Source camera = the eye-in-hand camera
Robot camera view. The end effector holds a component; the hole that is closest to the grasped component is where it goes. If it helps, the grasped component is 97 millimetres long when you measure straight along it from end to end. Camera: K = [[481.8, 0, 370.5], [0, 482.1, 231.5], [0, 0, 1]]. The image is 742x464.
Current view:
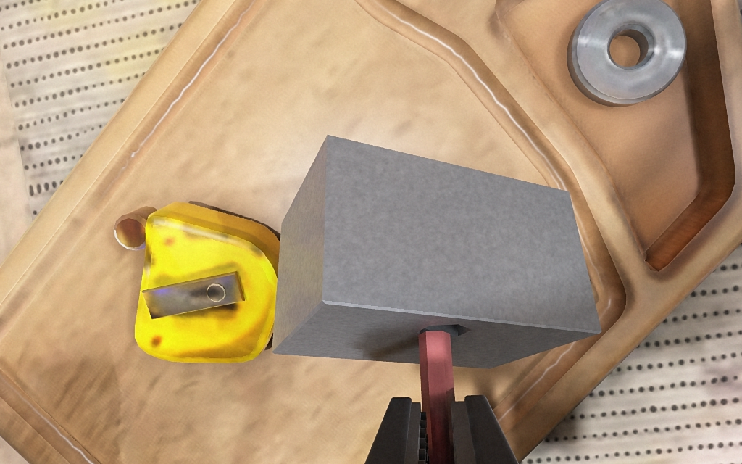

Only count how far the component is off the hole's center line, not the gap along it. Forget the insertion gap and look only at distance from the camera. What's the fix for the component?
Move it toward the camera.
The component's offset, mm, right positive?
-2.5 mm
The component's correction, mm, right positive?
2.5 mm
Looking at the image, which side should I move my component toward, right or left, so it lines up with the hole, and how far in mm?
Right, 2.5 mm
